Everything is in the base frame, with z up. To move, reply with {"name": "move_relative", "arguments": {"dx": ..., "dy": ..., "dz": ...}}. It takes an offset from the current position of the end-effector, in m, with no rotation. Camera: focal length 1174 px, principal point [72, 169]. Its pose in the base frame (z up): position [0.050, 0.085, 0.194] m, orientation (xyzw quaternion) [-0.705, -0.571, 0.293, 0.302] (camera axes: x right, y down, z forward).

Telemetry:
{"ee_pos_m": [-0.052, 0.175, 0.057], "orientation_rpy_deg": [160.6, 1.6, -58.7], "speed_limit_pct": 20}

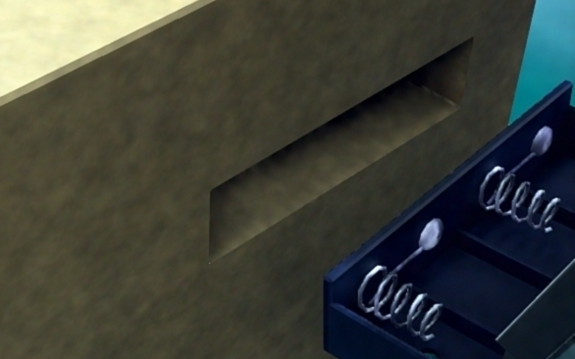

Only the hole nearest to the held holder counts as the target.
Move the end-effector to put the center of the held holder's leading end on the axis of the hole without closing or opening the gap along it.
{"name": "move_relative", "arguments": {"dx": 0.000, "dy": 0.000, "dz": 0.000}}

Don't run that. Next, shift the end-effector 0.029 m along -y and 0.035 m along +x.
{"name": "move_relative", "arguments": {"dx": 0.035, "dy": -0.029, "dz": 0.000}}
